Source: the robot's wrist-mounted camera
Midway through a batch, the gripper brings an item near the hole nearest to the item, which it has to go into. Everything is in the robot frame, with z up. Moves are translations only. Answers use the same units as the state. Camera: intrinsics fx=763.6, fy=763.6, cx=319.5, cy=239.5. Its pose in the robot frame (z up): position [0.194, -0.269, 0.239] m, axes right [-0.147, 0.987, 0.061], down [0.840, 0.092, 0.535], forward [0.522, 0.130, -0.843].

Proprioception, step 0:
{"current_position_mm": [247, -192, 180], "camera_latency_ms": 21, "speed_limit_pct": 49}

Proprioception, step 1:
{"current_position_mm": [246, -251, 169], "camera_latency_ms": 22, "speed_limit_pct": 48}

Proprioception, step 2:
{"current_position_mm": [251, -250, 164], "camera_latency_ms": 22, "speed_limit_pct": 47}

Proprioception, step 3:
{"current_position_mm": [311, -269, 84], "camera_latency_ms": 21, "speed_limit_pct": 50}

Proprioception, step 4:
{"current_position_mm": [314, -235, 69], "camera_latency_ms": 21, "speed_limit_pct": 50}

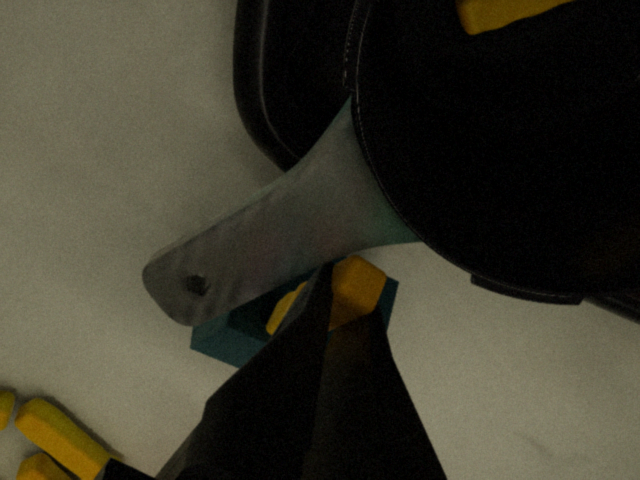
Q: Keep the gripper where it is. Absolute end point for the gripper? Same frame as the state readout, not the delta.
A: [314, -235, 69]

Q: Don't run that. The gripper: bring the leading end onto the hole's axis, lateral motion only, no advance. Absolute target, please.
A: [311, -235, 64]

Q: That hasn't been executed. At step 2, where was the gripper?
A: [251, -250, 164]

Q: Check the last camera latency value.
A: 21 ms
